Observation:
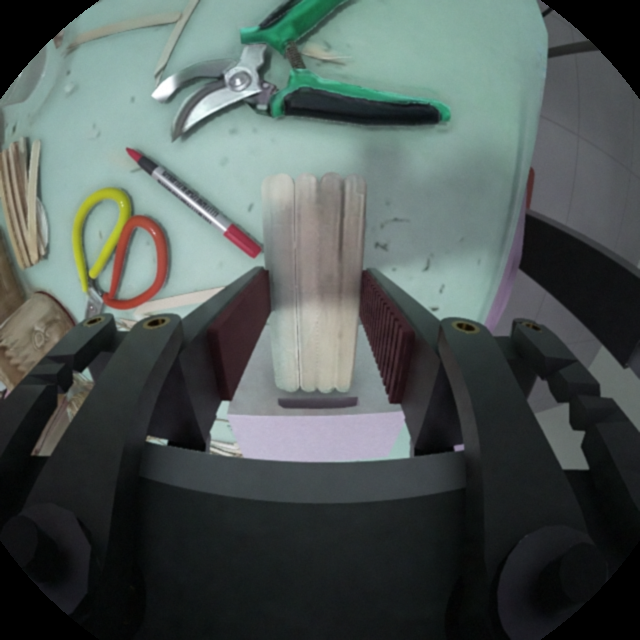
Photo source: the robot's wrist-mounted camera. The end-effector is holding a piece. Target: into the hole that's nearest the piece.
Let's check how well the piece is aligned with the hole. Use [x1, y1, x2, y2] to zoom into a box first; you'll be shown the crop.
[130, 90, 480, 440]
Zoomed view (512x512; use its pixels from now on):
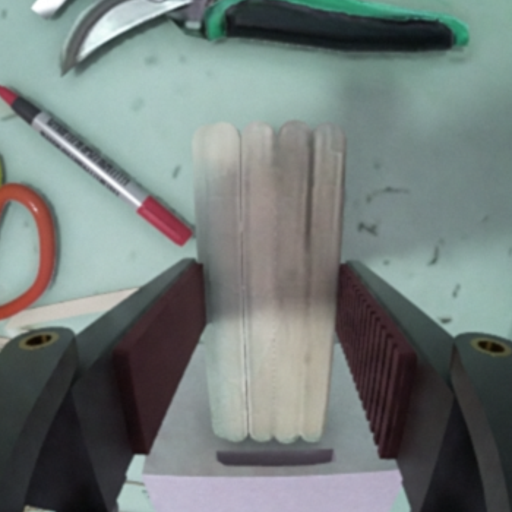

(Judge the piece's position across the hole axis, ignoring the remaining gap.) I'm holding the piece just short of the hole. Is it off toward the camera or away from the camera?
It's off away from the camera.

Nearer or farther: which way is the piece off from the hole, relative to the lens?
Farther

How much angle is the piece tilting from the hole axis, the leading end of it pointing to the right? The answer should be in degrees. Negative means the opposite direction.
1.5

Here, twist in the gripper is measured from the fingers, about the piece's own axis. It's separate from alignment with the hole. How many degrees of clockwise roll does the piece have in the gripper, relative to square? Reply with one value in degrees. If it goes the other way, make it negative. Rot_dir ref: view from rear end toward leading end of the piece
0.2

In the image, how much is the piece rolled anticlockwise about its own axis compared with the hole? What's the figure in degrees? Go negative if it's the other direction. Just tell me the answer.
-3.3

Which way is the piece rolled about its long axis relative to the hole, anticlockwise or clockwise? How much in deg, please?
3.3 degrees clockwise

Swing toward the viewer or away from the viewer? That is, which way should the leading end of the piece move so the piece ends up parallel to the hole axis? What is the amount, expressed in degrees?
7.0 degrees away
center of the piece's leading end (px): (269, 439)
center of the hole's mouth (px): (276, 458)
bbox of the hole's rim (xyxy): [215, 448, 336, 466]
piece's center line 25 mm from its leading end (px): (269, 387)
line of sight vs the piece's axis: 47.5 degrees
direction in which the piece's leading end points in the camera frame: [-0.01, 0.89, 0.46]
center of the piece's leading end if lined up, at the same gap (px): (276, 453)
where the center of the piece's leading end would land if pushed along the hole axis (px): (269, 444)
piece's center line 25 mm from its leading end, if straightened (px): (270, 393)
